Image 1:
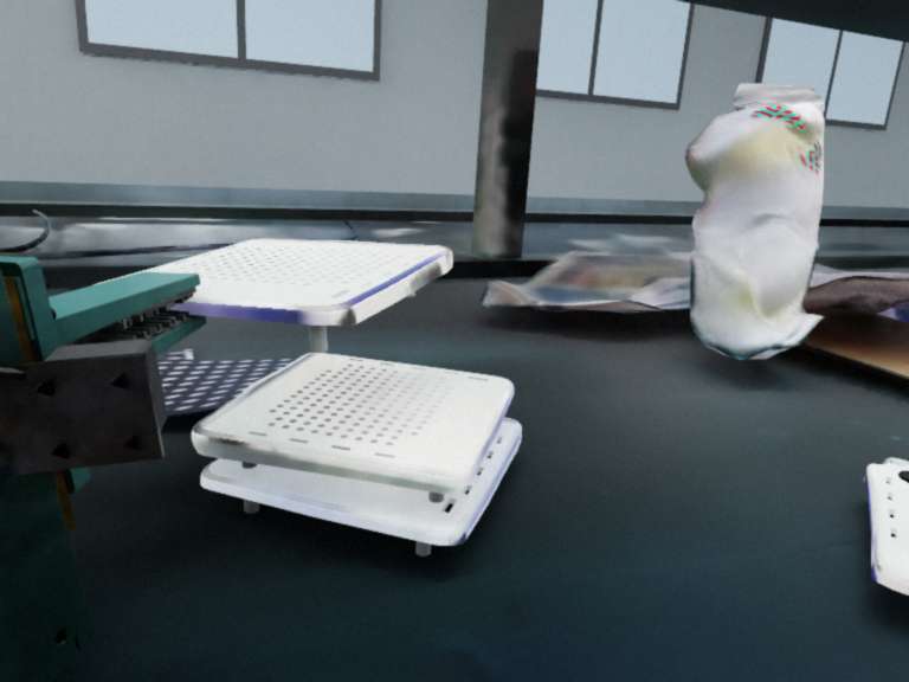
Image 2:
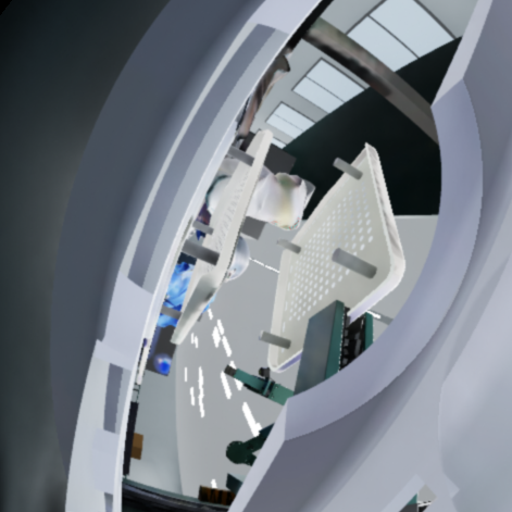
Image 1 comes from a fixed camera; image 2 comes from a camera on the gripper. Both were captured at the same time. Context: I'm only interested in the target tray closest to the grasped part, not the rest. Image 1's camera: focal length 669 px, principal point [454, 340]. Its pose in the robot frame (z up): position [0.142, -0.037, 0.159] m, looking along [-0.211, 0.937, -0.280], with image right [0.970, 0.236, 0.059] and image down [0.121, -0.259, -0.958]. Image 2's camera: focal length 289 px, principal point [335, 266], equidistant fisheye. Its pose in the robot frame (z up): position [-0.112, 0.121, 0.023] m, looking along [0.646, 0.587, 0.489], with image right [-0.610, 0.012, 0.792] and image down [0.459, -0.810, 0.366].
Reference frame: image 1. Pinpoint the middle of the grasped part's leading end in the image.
[289, 312]
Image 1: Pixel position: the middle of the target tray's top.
[370, 399]
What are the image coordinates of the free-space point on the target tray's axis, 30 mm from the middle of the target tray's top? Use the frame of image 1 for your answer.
[371, 337]
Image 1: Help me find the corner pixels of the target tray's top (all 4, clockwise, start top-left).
[177, 427], [306, 349], [517, 377], [469, 477]
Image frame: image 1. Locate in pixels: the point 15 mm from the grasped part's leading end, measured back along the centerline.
[285, 279]
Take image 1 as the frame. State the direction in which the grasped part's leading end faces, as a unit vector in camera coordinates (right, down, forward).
[0.02, 0.95, 0.32]
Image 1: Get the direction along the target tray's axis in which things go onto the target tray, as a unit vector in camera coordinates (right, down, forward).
[-0.06, 0.96, 0.28]
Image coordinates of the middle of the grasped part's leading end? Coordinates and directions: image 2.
[297, 245]
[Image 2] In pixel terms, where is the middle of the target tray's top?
[219, 241]
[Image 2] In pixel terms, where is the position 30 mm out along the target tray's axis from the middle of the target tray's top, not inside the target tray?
[259, 258]
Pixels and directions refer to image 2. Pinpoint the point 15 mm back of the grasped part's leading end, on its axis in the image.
[319, 255]
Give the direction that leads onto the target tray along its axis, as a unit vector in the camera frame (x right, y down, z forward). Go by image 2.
[-0.79, -0.37, -0.49]
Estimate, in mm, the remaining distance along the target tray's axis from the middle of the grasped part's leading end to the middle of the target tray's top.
39.2 mm
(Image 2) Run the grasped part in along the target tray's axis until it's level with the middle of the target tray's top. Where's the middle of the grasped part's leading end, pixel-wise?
[237, 217]
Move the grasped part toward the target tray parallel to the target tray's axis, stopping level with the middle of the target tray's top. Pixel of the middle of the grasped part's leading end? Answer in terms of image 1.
[290, 394]
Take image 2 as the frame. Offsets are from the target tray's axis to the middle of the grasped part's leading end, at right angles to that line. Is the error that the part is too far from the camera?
No
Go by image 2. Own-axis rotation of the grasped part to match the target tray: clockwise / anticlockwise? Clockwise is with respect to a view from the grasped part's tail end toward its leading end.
anticlockwise
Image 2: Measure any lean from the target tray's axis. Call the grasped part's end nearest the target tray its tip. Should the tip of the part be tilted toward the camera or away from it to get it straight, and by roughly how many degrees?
Toward the camera, 5°
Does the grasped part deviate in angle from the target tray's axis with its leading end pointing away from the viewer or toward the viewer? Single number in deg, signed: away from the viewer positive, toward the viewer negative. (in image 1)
1
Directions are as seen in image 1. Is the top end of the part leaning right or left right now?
Left
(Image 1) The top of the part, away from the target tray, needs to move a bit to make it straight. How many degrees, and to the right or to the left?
5° to the right
